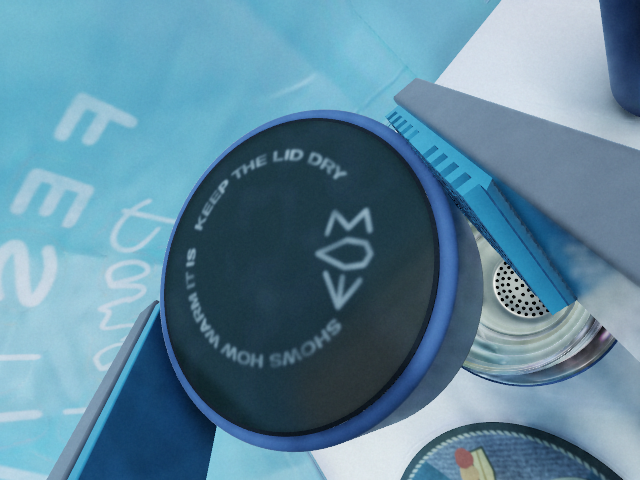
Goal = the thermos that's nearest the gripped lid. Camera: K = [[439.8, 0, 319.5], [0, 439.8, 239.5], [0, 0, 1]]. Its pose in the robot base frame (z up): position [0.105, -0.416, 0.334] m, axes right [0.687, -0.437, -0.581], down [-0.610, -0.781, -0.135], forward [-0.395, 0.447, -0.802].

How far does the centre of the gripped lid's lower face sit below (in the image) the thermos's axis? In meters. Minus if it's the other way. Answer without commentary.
0.0089

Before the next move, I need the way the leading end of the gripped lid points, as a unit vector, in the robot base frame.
[-0.15, -0.01, -0.99]

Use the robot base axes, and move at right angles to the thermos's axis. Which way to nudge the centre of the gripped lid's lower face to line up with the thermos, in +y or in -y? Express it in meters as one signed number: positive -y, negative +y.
0.0098

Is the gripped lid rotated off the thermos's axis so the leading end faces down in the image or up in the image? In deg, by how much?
Down, 6°

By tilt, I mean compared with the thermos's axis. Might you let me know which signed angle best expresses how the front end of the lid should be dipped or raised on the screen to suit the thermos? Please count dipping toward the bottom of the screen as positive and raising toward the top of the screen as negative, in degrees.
-6°

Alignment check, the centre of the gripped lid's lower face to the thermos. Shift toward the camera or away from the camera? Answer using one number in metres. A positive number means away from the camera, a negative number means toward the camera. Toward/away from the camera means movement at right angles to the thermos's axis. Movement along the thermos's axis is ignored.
-0.0236

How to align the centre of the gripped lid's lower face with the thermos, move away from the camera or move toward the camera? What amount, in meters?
Toward, 0.0236 m

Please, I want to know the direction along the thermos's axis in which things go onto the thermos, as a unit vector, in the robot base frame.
[0.00, 0.00, -1.00]

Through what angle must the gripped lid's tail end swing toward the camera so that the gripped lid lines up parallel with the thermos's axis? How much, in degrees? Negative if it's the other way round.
-6

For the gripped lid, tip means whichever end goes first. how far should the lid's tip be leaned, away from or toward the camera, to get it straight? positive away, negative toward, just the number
-6°
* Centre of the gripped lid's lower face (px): [343, 286]
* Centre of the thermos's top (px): [489, 273]
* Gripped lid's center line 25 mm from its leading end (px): [286, 267]
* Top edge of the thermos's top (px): [502, 177]
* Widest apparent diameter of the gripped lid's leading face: 272 px
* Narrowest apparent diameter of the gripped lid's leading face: 245 px
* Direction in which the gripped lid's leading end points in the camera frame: [0.47, 0.23, 0.85]
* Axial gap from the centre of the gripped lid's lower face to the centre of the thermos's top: 0.0339 m
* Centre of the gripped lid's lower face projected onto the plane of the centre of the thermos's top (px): [404, 291]
